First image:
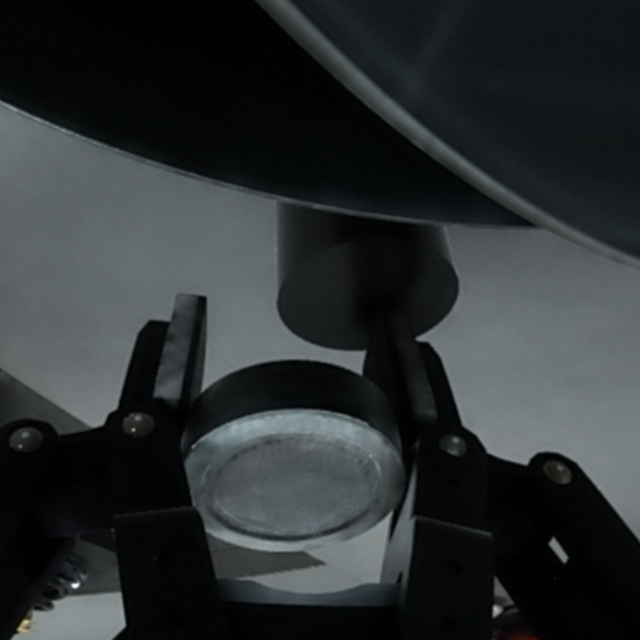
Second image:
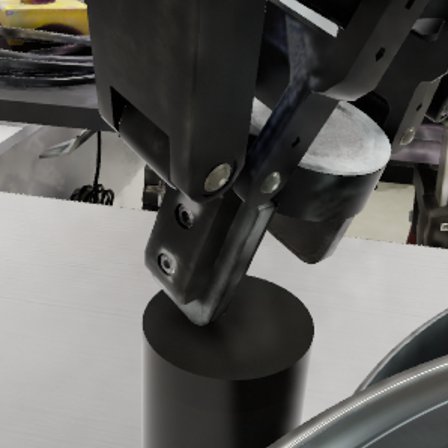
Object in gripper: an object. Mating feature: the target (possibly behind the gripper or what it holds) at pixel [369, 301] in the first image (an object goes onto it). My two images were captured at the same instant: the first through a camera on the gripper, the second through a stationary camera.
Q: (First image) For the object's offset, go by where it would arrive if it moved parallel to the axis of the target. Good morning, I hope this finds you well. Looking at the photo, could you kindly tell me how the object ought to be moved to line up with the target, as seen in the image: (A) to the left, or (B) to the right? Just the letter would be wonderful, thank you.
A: B
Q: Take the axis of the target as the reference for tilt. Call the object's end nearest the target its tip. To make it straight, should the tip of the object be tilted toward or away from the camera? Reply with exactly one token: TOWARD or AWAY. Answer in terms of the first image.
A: TOWARD
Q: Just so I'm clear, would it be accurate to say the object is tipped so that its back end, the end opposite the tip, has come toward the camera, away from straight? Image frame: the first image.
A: Yes
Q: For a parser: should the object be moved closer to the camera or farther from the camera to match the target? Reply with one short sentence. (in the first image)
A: It should be moved farther from the camera.
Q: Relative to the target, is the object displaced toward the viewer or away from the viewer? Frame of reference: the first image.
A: Toward the viewer
